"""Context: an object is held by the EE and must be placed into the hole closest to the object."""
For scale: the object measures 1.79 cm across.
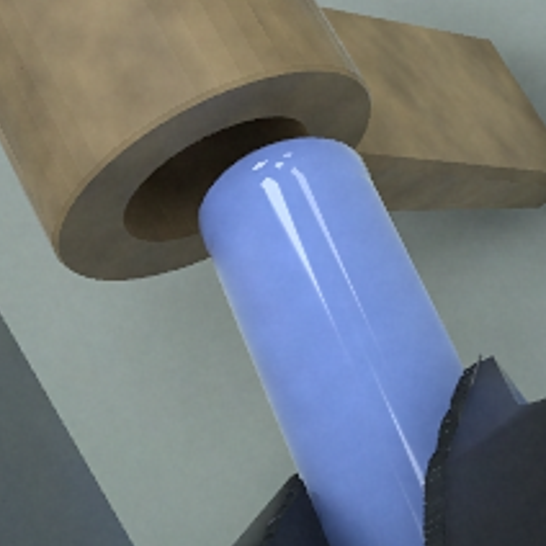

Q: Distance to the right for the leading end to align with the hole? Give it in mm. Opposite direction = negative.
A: -5.0
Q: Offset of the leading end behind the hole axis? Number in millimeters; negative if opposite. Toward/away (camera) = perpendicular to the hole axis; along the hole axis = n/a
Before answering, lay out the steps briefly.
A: Leading end at (279, 192), hole at (217, 180)
Gap along the axis ≈ 5.7 mm
Pushed straight in, it lands at (254, 148)
Its miss has a component of 10.7 px toward the viewer
Scale that way ≈ 4.0 px/mm
Offset = 10.7 / 4.0 = 2.7 mm
Final answer: -2.7
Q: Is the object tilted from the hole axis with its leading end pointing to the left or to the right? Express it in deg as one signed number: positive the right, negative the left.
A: 4
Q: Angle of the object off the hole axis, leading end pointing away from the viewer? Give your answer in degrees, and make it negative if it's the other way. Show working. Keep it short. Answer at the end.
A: If it were straight, the object would be seen about 67° from end-on
It's seen about 53° from end-on
Its rear end leans 67 - 53 = 14° toward the viewer, so its leading end points away from the viewer
Final answer: 14
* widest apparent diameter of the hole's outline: 207 px
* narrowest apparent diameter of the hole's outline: 85 px
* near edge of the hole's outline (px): (194, 142)
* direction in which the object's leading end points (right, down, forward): [-0.31, -0.72, 0.62]
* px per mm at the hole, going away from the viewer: 4.0
